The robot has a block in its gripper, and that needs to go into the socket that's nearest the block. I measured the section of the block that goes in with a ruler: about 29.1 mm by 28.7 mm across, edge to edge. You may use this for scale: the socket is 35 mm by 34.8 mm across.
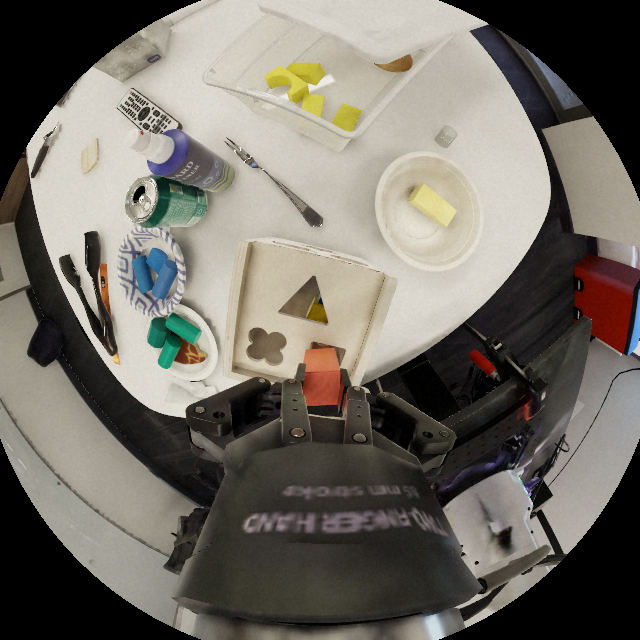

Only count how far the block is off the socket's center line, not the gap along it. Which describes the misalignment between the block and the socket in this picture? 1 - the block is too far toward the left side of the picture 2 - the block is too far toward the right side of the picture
1
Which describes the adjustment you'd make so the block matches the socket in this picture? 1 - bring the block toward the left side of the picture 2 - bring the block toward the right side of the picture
2
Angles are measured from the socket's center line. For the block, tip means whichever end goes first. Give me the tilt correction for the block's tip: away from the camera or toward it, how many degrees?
Toward the camera, 11.4°
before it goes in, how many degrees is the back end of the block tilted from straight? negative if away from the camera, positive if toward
+11.4°
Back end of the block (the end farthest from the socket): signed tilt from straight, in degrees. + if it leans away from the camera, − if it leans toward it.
-11.4°
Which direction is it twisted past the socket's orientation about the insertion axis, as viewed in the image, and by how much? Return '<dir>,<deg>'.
counterclockwise,17.8
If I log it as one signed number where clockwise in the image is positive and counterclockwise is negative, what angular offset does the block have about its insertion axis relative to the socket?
-17.8°
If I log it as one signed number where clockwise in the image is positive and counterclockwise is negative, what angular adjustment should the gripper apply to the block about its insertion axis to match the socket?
17.8°
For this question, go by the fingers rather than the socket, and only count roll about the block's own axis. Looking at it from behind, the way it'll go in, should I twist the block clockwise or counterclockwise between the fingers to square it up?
clockwise
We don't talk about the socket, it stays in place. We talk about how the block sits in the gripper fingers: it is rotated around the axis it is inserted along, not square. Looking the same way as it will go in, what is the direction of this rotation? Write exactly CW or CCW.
CCW
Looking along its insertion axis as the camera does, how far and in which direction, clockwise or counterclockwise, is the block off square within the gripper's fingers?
It's 11.2° counterclockwise off square in the fingers.
